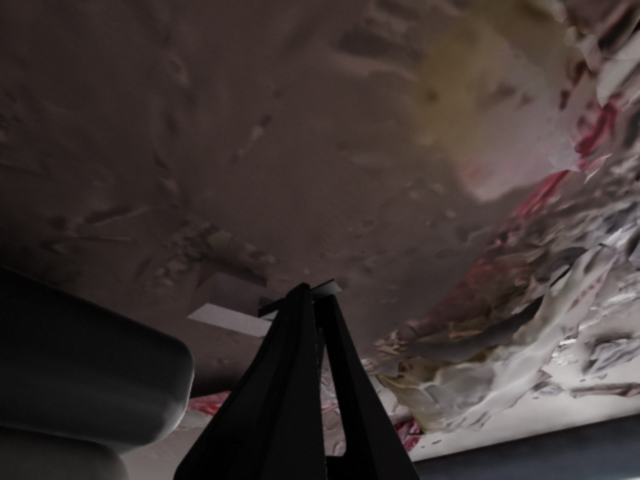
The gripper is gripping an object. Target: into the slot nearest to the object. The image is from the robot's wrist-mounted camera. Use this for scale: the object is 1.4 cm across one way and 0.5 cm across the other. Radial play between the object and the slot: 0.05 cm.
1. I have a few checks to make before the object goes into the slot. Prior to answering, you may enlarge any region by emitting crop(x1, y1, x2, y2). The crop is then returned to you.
crop(200, 260, 300, 360)
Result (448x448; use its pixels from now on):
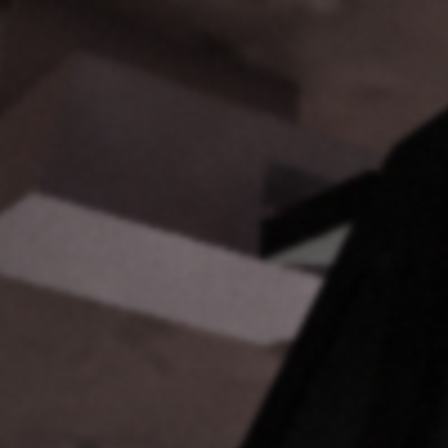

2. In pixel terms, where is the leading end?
(309, 244)

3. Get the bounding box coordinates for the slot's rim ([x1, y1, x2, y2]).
[259, 159, 371, 236]

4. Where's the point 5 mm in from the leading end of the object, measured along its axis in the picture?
(327, 237)

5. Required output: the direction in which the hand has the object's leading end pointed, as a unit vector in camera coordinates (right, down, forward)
[-0.55, 0.36, 0.76]

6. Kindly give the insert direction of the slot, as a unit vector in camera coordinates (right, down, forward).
[-0.56, 0.35, 0.75]

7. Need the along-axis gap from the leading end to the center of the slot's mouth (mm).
6.4 mm

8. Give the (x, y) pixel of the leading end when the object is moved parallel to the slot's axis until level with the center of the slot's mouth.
(287, 253)

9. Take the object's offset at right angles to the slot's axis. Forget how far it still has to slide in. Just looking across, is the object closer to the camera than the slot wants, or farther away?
closer

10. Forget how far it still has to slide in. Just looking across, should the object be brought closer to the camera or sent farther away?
farther away

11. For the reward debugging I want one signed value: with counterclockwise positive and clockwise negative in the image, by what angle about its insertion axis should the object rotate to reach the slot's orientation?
-13°

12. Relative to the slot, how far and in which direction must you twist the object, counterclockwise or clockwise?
Twist it 13° clockwise.

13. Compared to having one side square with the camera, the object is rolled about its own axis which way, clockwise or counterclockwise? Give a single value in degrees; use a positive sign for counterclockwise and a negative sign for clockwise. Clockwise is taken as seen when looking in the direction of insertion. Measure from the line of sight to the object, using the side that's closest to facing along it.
-23
